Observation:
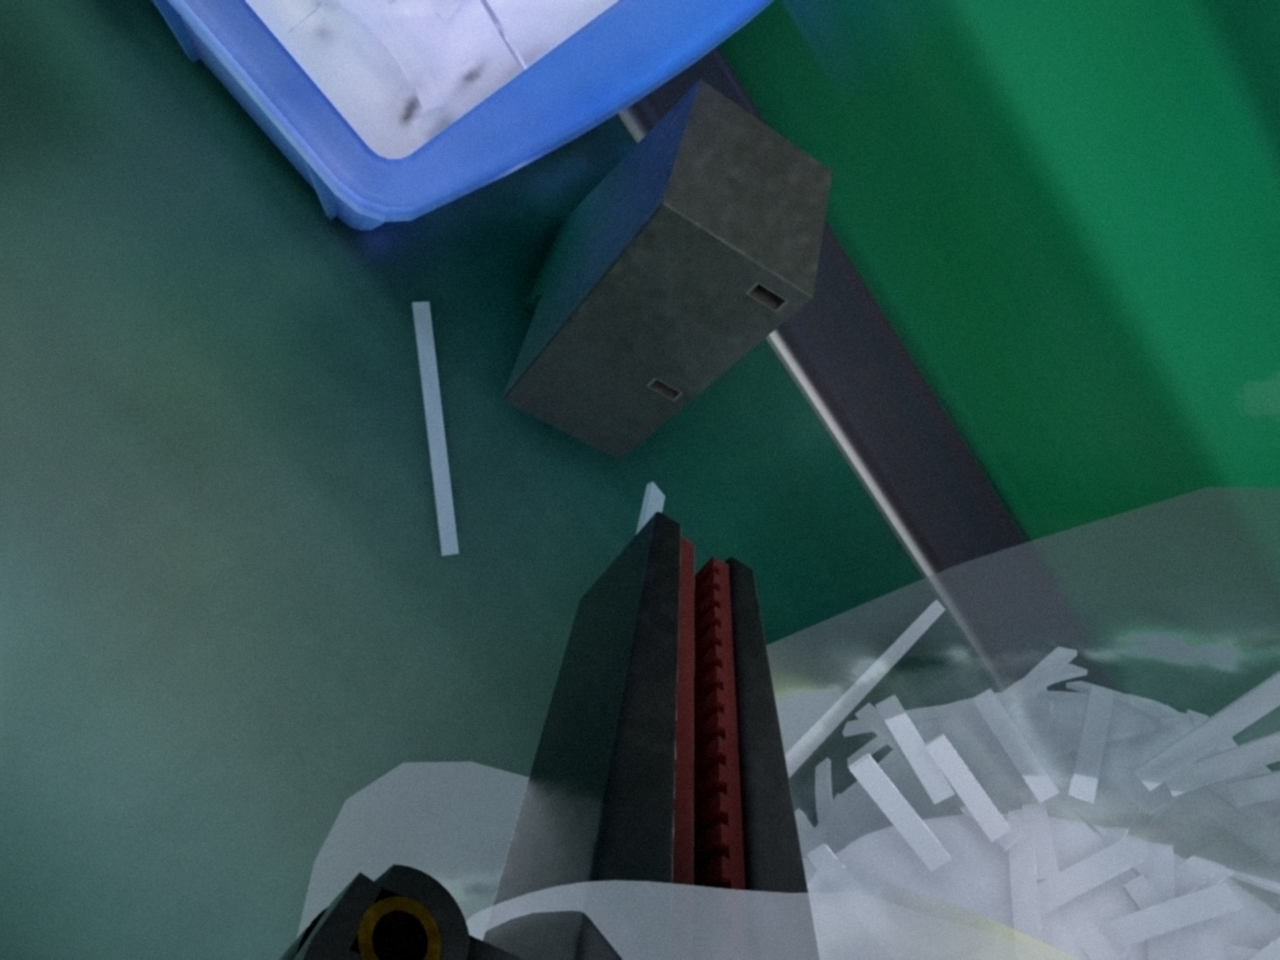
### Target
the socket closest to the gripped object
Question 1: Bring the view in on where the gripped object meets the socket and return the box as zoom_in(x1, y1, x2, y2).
zoom_in(570, 350, 780, 560)
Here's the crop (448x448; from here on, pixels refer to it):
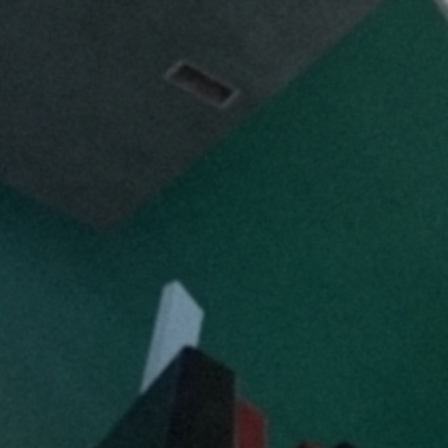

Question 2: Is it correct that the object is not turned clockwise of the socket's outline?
No

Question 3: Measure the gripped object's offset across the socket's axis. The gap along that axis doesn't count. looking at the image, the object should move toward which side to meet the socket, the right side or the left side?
the left side

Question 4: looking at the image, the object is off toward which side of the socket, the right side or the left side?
the right side

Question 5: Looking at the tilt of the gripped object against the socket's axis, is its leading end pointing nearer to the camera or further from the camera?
Further

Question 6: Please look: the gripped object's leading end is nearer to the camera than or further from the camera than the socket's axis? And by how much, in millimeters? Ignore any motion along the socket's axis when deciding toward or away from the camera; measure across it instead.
Nearer, 0.4 mm
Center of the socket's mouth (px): (201, 84)
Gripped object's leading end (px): (183, 299)
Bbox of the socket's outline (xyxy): [168, 62, 235, 105]
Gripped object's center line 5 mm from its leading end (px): (176, 335)
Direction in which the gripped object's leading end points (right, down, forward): [0.15, -0.64, 0.76]
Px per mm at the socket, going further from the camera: 6.3
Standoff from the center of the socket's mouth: 25.2 mm
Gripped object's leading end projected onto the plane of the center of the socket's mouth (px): (235, 90)
